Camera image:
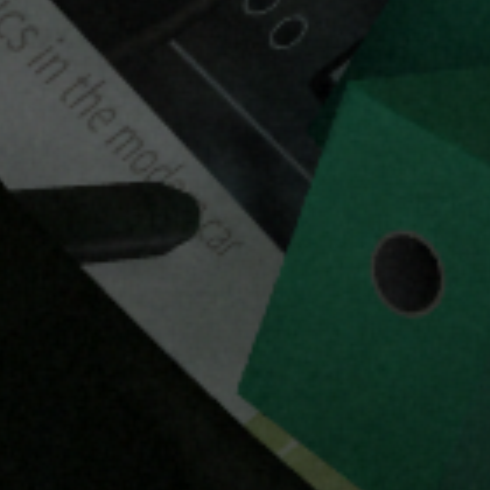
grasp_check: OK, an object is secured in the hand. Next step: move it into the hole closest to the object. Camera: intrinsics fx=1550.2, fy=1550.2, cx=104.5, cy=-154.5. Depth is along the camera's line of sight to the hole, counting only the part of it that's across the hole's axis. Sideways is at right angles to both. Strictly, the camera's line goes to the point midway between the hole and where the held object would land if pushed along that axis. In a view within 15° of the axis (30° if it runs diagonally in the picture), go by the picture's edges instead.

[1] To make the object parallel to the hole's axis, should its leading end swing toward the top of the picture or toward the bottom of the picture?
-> Up
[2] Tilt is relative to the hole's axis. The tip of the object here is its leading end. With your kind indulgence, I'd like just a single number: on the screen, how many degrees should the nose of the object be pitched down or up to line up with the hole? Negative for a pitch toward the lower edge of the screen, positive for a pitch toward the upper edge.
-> +4°
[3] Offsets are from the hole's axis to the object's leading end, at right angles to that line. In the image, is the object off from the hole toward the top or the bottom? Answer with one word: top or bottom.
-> top
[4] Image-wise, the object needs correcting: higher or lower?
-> Lower
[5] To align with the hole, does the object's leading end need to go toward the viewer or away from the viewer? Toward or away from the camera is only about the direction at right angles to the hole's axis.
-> Toward
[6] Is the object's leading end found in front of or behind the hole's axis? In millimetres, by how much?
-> 1 mm behind
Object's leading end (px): (182, 215)
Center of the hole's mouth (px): (407, 273)
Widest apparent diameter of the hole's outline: 80 px
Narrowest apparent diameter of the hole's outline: 64 px
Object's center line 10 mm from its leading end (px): (98, 223)
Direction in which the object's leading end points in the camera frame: [0.70, 0.11, 0.71]
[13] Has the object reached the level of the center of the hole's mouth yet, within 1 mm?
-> No
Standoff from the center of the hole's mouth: 29 mm
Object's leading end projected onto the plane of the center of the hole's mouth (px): (370, 179)
